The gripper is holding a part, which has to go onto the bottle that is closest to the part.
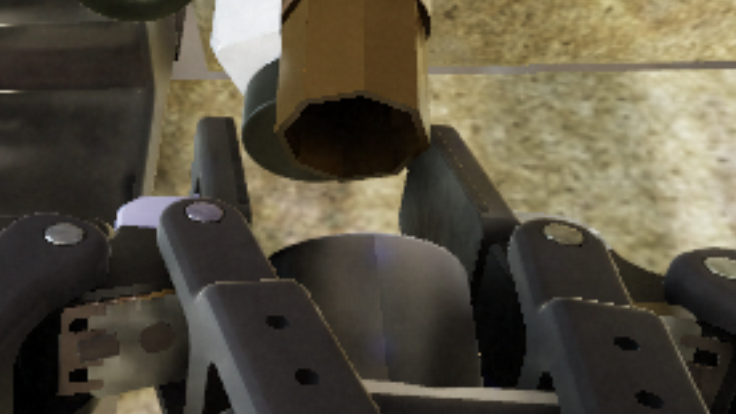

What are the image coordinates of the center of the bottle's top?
x=352, y=139
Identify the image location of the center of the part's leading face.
x=354, y=276
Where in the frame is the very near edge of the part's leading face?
x=356, y=227
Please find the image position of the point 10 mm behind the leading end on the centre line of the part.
x=359, y=340
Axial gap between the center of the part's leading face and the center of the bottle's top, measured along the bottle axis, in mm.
28.8 mm
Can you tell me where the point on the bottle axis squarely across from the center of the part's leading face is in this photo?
x=349, y=289
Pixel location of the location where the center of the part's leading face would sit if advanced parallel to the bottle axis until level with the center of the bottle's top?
x=356, y=124
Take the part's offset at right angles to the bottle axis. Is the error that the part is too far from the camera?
No
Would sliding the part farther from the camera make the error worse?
No
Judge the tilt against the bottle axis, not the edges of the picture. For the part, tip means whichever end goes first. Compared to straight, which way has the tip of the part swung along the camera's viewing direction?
Toward the camera
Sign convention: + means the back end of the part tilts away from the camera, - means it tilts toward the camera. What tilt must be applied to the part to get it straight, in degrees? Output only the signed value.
-4.8
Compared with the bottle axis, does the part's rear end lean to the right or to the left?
right
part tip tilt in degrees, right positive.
-4.7
